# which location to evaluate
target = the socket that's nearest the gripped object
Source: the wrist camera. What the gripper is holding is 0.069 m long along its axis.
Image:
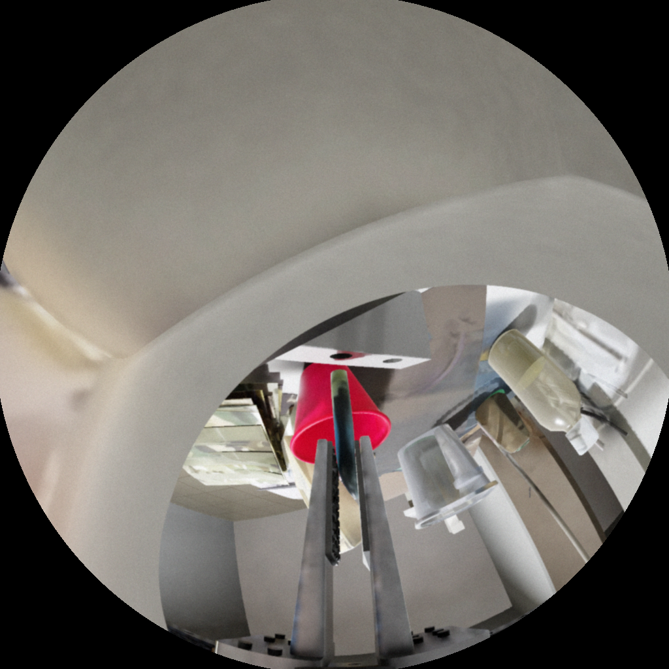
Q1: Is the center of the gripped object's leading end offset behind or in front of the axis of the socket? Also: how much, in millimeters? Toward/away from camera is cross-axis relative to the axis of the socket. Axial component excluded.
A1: Can't tell exactly from this view: somewhere between 0 mm and 10 mm behind. I'd look again from closer, or from another side.
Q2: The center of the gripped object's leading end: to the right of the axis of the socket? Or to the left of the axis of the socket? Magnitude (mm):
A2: left, 2 mm
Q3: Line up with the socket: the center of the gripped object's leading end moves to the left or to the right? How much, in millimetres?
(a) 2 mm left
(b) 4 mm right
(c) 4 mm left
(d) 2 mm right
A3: d
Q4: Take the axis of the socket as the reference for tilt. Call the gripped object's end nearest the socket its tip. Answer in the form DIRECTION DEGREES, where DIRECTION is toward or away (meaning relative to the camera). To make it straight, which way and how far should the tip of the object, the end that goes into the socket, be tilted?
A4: toward 17
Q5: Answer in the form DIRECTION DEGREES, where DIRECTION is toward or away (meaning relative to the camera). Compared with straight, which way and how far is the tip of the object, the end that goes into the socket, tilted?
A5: away 17
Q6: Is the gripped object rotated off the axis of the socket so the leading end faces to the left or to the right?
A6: left
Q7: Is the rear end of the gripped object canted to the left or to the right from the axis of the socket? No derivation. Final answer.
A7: right
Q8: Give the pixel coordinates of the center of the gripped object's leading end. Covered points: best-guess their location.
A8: (338, 373)
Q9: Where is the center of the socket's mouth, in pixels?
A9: (341, 356)
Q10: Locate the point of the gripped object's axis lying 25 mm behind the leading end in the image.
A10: (342, 415)
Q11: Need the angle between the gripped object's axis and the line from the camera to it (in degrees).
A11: 63°
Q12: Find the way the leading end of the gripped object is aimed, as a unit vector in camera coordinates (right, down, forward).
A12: [-0.07, -0.80, 0.59]
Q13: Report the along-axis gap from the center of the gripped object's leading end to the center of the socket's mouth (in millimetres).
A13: 9 mm
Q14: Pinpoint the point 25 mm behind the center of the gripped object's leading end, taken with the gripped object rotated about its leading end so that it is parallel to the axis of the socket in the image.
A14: (339, 417)
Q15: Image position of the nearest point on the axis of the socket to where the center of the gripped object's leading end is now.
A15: (341, 371)
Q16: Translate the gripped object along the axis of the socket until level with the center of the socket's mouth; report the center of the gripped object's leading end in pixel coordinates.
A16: (338, 358)
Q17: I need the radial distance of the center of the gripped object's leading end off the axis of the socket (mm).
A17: 5 mm
